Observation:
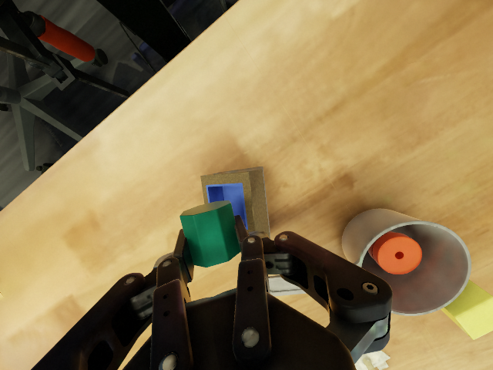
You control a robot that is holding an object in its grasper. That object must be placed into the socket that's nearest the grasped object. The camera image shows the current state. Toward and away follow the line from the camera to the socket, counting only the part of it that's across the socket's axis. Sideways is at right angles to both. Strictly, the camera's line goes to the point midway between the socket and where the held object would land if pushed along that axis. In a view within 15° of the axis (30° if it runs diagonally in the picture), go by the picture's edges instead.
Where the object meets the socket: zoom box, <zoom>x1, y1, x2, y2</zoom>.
<zoom>160, 160, 300, 300</zoom>
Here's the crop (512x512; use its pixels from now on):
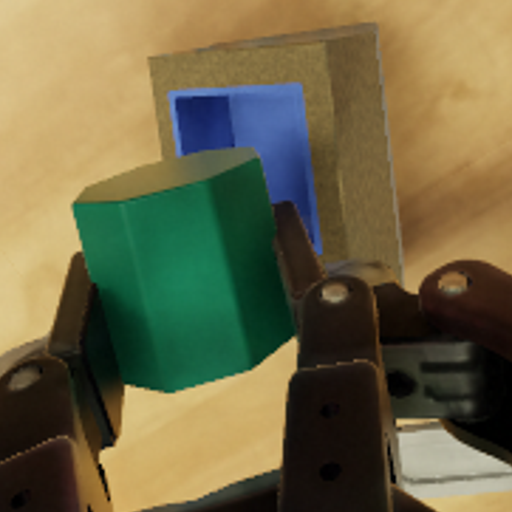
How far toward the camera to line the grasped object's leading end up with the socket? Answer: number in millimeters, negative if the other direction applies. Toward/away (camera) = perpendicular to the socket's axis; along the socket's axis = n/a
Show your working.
Leading end at [248, 226], socket at [241, 169]
Gap along the axis ≈ 15.9 mm
Pushed straight in, it lands at [286, 205]
Its miss has a component of 25.9 px toward the camera
Scale that way ≈ 3.09 px/mm
Offset = 25.9 / 3.09 = 8.4 mm
Final answer: -8.4
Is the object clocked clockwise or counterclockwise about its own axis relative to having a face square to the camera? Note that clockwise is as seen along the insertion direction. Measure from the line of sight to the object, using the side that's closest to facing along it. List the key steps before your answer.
Across its leading end, its midline runs from [229, 147] to [266, 302]
Square to the camera, that would run from [210, 154] to [286, 299]
So it's rolled about 20° clockwise
Final answer: clockwise
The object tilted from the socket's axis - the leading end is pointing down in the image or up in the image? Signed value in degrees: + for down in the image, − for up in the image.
-1
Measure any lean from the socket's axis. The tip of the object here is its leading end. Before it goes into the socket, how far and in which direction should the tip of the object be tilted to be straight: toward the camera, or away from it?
6° away from the camera
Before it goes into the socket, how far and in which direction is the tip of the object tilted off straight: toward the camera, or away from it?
6° toward the camera
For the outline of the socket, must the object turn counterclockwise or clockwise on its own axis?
clockwise
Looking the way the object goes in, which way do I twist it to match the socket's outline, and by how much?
Clockwise, 5°
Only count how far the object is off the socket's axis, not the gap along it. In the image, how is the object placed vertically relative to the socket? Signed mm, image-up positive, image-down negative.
-13.1 mm
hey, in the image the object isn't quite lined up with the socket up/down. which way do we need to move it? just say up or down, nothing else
up
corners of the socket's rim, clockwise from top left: [173, 97], [295, 91], [315, 247], [193, 237]
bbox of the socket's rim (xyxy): [173, 91, 315, 247]
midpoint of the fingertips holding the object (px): [195, 260]
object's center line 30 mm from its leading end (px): [148, 280]
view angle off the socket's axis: 40 degrees
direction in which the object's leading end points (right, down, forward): [0.58, -0.21, 0.79]
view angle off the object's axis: 47 degrees
